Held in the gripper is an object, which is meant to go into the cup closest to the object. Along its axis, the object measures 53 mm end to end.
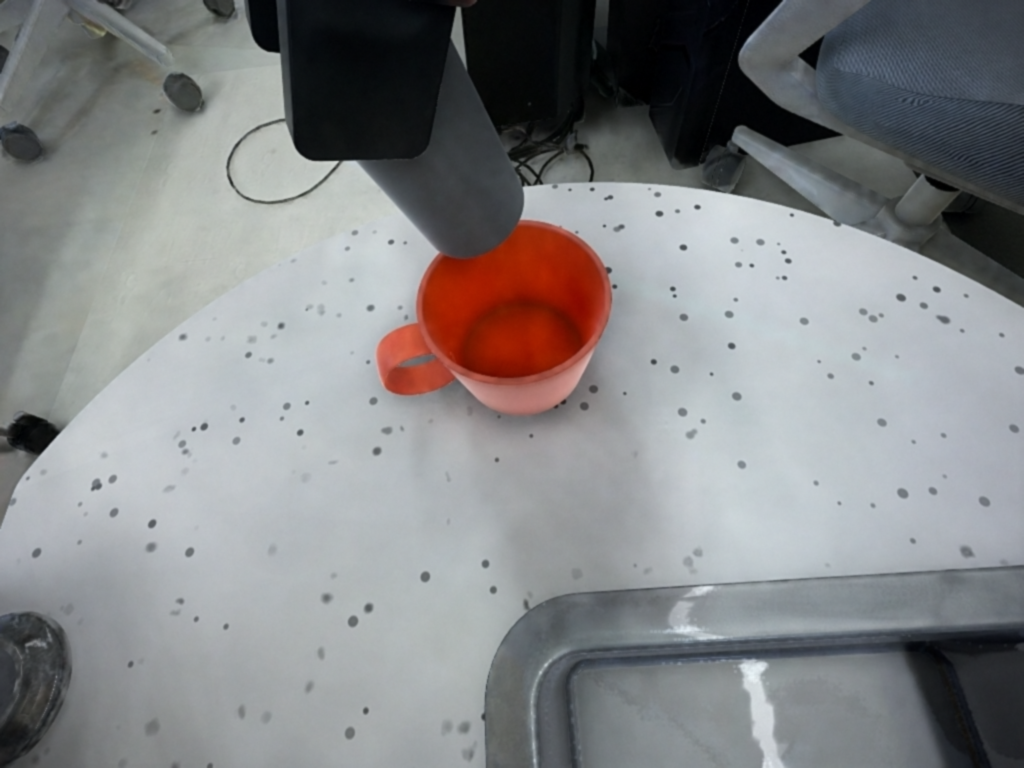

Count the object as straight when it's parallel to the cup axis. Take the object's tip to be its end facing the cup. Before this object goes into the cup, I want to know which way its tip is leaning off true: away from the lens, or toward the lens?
Away from the lens
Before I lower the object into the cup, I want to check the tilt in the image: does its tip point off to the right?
Yes
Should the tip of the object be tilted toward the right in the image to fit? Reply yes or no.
no
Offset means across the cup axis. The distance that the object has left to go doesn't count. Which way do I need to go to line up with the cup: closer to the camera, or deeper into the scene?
Closer to the camera.
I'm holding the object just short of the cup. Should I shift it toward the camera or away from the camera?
I should shift it toward the camera.
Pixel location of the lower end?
(475, 213)
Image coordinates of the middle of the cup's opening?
(512, 294)
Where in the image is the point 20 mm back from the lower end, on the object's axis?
(441, 162)
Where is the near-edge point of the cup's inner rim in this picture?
(528, 375)
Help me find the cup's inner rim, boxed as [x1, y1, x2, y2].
[421, 224, 604, 377]
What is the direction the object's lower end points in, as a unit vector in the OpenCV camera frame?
[0.32, 0.26, 0.91]
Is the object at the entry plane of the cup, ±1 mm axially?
No
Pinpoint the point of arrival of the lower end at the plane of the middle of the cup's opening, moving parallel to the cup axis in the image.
(487, 267)
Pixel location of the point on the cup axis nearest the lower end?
(503, 242)
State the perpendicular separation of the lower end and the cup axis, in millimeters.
13 mm
